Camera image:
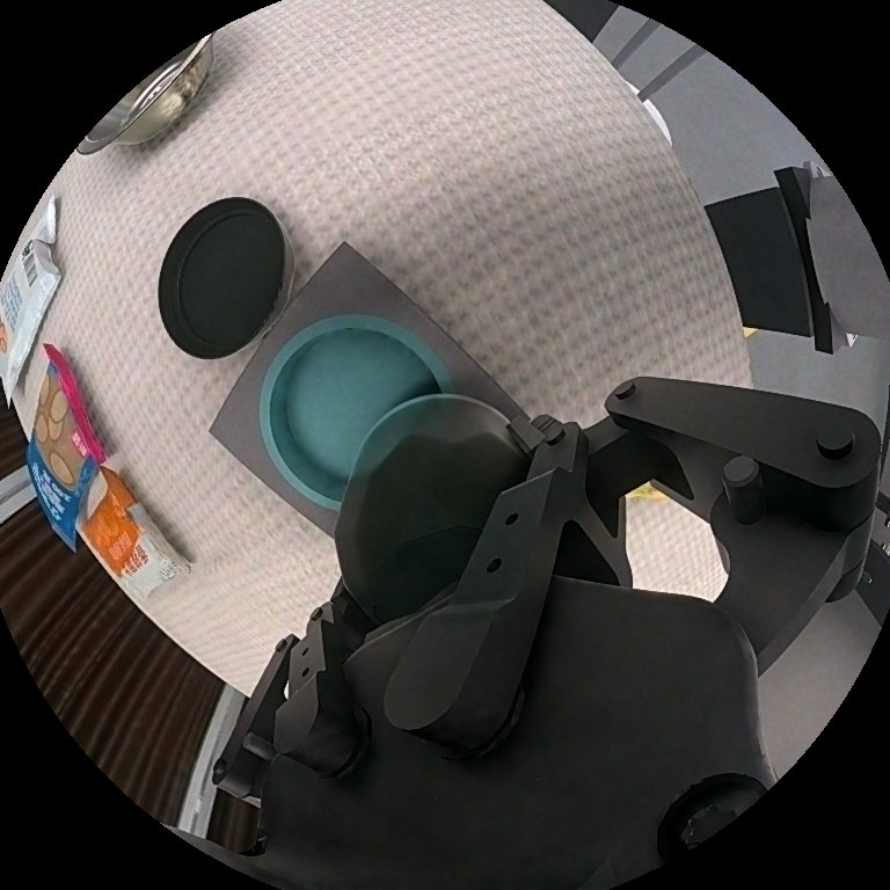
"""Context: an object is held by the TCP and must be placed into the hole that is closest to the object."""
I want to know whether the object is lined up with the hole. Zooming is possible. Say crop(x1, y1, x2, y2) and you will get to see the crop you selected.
crop(170, 160, 660, 650)
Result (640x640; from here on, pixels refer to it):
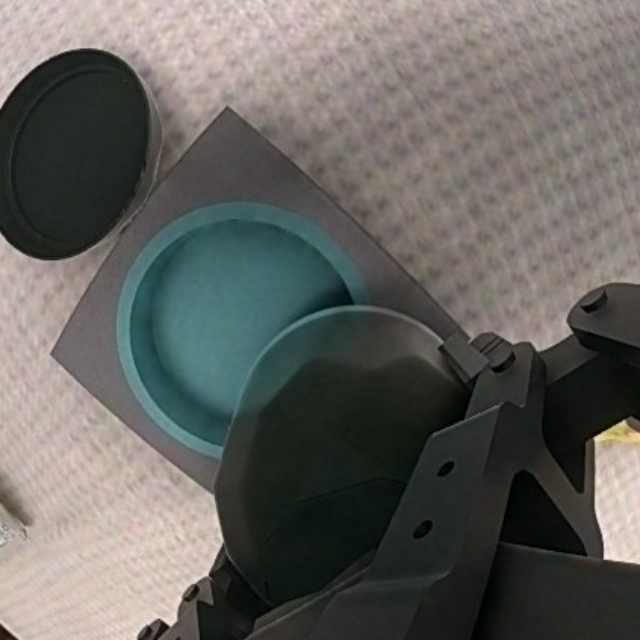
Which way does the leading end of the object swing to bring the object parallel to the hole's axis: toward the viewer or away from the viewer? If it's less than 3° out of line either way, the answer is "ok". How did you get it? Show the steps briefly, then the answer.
If it were straight, the object would be seen about 27° from end-on
It's seen about 28° from end-on
Its back end leans 28 - 27 = 1° away from the viewer, so its leading end points toward the viewer
=> ok
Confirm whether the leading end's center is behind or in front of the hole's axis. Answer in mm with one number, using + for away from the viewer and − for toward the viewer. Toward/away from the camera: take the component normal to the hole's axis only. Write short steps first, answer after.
Leading end at (356, 420), hole at (238, 343)
Gap along the axis ≈ 3.8 mm
Pushed straight in, it lands at (356, 415)
Its miss has a component of 42.8 px away from the viewer
Scale that way ≈ 2.87 px/mm
Offset = 42.8 / 2.87 = 14.9 mm
=> 14.9
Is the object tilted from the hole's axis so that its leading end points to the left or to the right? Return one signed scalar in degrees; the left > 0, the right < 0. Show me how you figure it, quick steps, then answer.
Leading end at (356, 420)
50 mm back along its center line: (369, 522)
If it were straight, that would be at (365, 520)
The difference has a component of 4.5 px to the right
At about 4.34 px/mm, that's 4.5 / 4.34 = 1.0 mm
Its back end leans asin(1.0 / 50) = 1° that way, so its leading end points to the left
=> 1
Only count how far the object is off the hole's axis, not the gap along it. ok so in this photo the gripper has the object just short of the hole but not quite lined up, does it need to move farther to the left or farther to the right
farther to the left
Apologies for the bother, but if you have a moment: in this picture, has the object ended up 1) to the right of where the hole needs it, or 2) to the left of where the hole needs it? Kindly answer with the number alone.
1
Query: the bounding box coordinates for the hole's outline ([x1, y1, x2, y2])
[130, 219, 360, 450]
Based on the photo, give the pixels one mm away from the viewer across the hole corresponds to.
3.0
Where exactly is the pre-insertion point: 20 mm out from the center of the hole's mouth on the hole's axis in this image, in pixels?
(222, 364)
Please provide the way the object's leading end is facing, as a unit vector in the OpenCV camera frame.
[-0.06, -0.36, 0.93]
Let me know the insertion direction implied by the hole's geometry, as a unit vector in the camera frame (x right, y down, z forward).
[-0.04, -0.35, 0.94]
